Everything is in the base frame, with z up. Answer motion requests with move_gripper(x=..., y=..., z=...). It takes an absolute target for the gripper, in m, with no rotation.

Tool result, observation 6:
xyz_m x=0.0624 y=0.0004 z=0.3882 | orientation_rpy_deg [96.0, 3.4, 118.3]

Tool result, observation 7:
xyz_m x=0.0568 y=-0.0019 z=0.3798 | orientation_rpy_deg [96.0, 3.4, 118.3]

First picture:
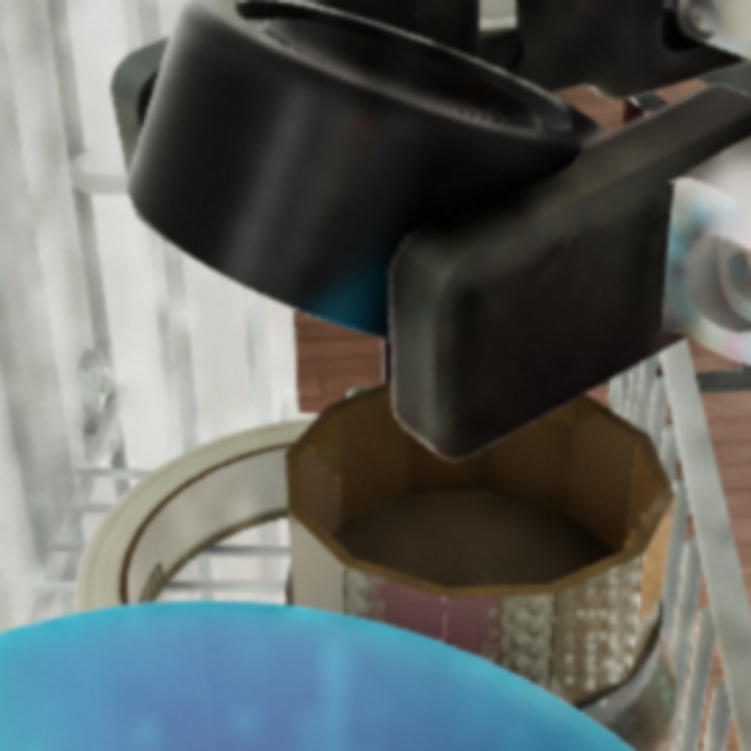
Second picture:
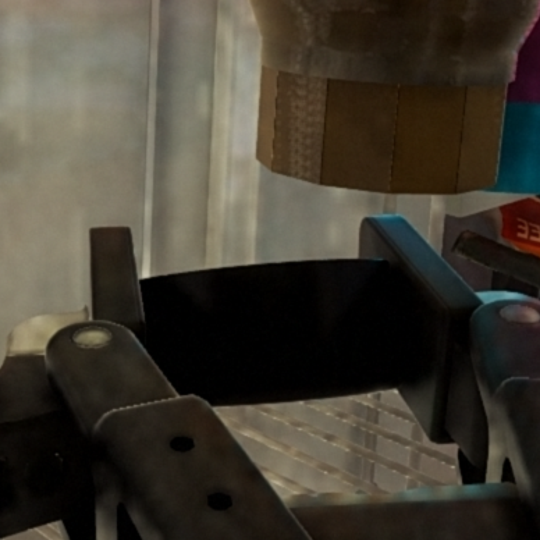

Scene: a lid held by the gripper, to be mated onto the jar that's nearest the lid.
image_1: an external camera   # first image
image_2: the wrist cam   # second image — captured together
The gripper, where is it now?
x=0.0568 y=-0.0019 z=0.3798
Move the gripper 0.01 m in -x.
move_gripper(x=0.0468, y=-0.0019, z=0.3798)
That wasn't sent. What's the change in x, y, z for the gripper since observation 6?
x=-0.0056 y=-0.0023 z=-0.0084
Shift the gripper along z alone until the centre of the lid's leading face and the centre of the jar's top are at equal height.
move_gripper(x=0.0568, y=-0.0019, z=0.3603)
